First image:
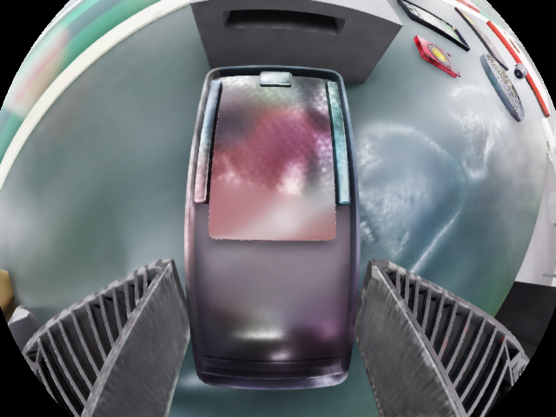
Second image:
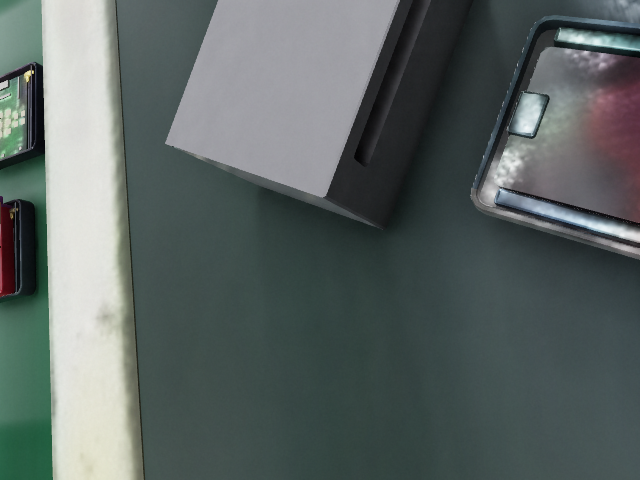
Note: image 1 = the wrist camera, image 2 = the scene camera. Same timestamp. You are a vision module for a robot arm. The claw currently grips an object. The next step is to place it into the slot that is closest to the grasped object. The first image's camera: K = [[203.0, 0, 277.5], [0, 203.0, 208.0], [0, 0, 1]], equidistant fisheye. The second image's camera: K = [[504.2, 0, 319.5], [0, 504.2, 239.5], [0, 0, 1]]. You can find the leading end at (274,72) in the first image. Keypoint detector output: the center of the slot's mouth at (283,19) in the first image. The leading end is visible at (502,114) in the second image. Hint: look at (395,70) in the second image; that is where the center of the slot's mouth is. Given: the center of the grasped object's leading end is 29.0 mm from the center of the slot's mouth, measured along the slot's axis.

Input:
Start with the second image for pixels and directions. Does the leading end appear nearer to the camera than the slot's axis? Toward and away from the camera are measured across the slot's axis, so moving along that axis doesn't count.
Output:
No
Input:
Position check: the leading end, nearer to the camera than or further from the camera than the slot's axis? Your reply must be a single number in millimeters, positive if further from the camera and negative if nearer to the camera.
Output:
+5.9
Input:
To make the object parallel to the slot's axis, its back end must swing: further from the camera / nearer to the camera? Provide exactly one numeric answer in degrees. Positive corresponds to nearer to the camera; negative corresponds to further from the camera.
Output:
-1
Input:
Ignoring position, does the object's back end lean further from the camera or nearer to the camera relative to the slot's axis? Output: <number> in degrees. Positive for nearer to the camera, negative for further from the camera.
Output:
+1
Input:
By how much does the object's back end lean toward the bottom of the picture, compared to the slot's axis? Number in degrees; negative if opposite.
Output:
-1
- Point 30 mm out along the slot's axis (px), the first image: (283,61)
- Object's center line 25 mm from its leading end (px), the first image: (273,125)
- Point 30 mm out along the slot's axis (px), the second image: (507,93)
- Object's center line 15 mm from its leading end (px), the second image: (563,127)
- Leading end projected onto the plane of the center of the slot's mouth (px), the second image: (399,92)
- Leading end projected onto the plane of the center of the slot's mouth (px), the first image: (276,31)
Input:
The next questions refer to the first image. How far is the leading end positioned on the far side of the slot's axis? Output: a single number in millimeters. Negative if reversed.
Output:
+7.2
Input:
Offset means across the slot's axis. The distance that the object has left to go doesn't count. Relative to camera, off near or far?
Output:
Far
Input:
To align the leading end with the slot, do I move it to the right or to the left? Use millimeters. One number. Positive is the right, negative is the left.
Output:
+3.3
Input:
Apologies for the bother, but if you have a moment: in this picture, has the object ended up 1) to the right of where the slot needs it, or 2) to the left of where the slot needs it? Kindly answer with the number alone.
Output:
2
